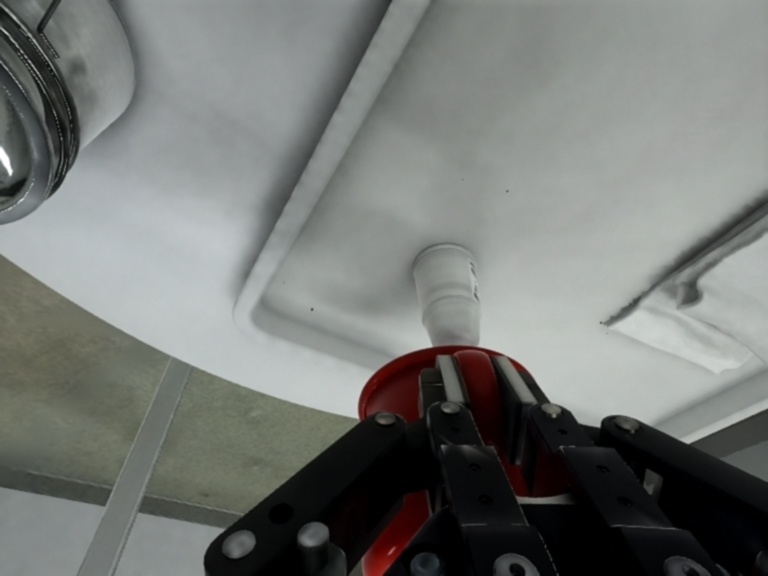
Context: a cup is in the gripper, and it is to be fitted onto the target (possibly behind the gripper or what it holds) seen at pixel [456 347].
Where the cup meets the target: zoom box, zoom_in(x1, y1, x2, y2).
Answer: zoom_in(340, 270, 580, 510)
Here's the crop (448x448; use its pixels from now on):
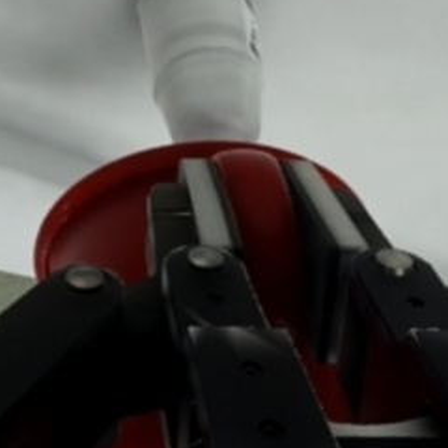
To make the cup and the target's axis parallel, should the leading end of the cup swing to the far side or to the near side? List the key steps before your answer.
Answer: If it were straight, the cup would be seen about 59° from end-on
It's seen about 53° from end-on
Its back end leans 59 - 53 = 6° to the near side, so its leading end points to the far side
Answer: Near side
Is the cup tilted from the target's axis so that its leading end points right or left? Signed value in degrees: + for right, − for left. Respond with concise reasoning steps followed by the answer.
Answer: Leading end at [200, 253]
10 mm back along its center line: [204, 284]
If it were straight, that would be at [204, 287]
The difference has a component of 0.6 px right
At about 3.78 px/mm, that's 0.6 / 3.78 = 0.2 mm
Its back end leans asin(0.2 / 10) = 1° that way, so its leading end points left
Answer: -1
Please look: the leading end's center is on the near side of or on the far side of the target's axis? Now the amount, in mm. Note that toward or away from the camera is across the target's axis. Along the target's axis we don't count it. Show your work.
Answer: Leading end at [200, 253], target at [217, 145]
Gap along the axis ≈ 41.1 mm
Pushed straight on, it lands at [186, 137]
Its miss has a component of 11.8 px to the near side
Scale that way ≈ 1.99 px/mm
Offset = 11.8 / 1.99 = 5.9 mm
Answer: Near side, 5.9 mm
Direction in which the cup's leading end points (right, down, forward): [0.01, -0.60, 0.80]
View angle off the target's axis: 52°
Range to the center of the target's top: 26.2 cm
